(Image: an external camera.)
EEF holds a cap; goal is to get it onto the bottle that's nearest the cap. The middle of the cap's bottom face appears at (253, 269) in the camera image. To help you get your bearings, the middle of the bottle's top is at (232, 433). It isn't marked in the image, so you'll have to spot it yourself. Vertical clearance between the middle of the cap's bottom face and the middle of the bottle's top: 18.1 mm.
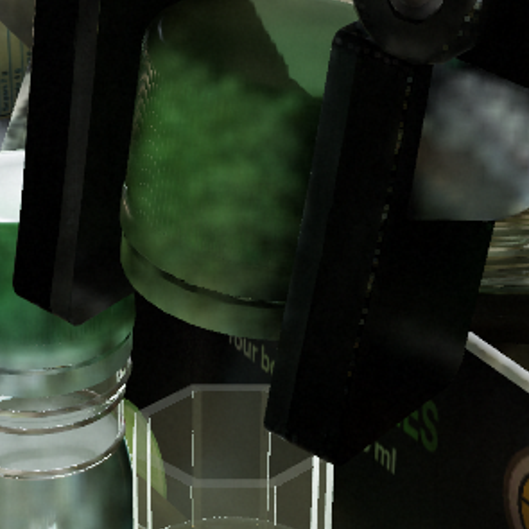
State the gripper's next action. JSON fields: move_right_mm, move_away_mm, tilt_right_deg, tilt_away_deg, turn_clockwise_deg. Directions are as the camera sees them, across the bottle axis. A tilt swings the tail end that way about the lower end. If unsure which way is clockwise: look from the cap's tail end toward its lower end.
{"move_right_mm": -1.8, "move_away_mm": 0.6, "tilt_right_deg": -7, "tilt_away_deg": 3, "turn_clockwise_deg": 0}

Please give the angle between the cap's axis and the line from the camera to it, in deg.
61

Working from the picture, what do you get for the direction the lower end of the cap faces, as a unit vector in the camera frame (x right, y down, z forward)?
[-0.09, 0.82, 0.56]

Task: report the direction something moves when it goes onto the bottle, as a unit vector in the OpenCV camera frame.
[0.03, 0.86, 0.51]

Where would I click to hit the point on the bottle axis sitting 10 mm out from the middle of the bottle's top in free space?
(233, 343)

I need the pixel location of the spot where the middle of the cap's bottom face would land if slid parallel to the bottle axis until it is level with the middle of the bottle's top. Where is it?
(251, 436)

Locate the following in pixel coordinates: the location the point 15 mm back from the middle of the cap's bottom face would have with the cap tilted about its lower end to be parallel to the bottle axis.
(256, 117)
